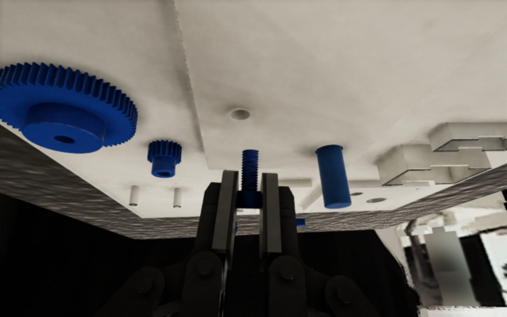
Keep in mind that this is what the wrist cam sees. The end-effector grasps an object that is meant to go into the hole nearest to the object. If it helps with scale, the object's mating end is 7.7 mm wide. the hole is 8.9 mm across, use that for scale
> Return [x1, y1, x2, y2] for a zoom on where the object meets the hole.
[160, 90, 320, 250]
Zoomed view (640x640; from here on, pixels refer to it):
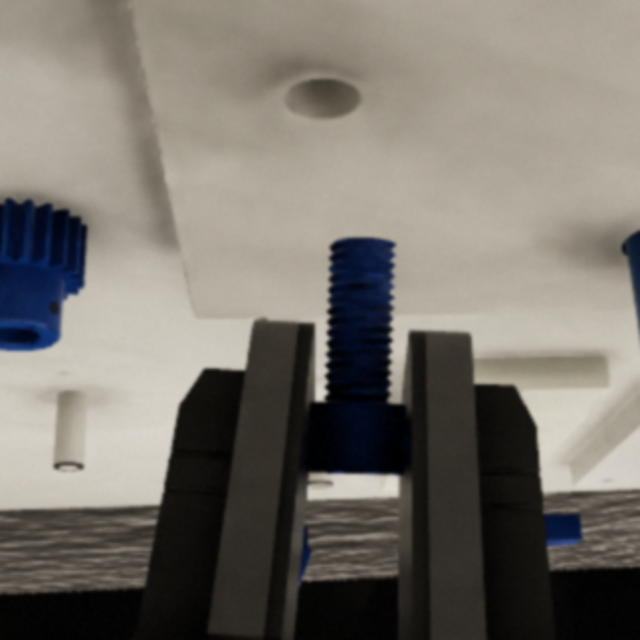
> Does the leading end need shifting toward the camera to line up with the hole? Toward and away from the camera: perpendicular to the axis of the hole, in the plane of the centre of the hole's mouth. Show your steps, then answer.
Leading end at (362, 243), hole at (322, 101)
Gap along the axis ≈ 17.0 mm
Pushed straight in, it lands at (356, 117)
Its miss has a component of 17.5 px away from the camera
Scale that way ≈ 4.31 px/mm
Offset = 17.5 / 4.31 = 4.1 mm
Answer: Yes
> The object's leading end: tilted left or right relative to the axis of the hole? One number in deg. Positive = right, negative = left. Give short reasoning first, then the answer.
Leading end at (362, 243)
20 mm back along its center line: (357, 415)
If it were straight, that would be at (370, 409)
The difference has a component of 13.3 px left
At about 8.92 px/mm, that's 13.3 / 8.92 = 1.5 mm
Its rear end leans asin(1.5 / 20) = 4° that way, so its leading end points right
Answer: +4
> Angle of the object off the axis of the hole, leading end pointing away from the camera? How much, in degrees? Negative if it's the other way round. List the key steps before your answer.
If it were straight, the object would be seen about 66° from end-on
It's seen about 79° from end-on
Its rear end leans 79 - 66 = 13° away from the camera, so its leading end points toward the camera
Answer: -13
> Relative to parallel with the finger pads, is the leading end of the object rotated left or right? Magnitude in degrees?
Left, 1 degree
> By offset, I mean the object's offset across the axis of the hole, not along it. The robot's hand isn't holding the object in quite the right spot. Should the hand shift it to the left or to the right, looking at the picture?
It should shift it to the left.
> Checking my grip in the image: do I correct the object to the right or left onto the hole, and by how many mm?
Left, 4.1 mm
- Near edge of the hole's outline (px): (320, 80)
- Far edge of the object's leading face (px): (363, 250)
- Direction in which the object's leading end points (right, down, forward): [0.03, -0.98, 0.17]
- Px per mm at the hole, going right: 8.4
